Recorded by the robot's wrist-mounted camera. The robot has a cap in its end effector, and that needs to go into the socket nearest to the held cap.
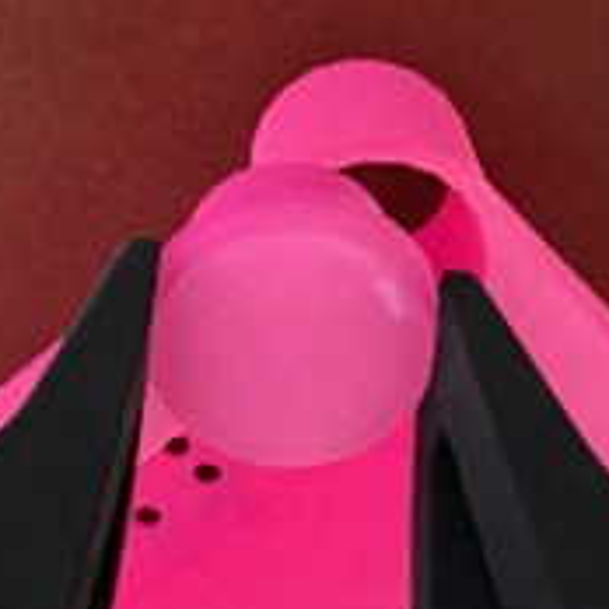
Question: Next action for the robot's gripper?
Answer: Swing the cap's back end 5° toward the viewer, pivoting on its leading end. Shift the cap 9.5 mm to the right and 2.9 mm away from the viewer. Then push it straight in.
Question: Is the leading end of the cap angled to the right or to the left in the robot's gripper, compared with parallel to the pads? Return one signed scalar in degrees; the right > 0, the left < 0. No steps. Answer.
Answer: 0
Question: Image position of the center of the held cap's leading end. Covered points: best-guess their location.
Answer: [288, 253]
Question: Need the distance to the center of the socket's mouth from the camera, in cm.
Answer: 16.1 cm
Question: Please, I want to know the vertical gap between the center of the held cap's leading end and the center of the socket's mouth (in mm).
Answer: 1.7
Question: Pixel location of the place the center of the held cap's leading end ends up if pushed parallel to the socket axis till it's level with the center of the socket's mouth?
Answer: [287, 247]
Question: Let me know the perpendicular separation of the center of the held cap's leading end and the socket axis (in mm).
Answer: 10.0
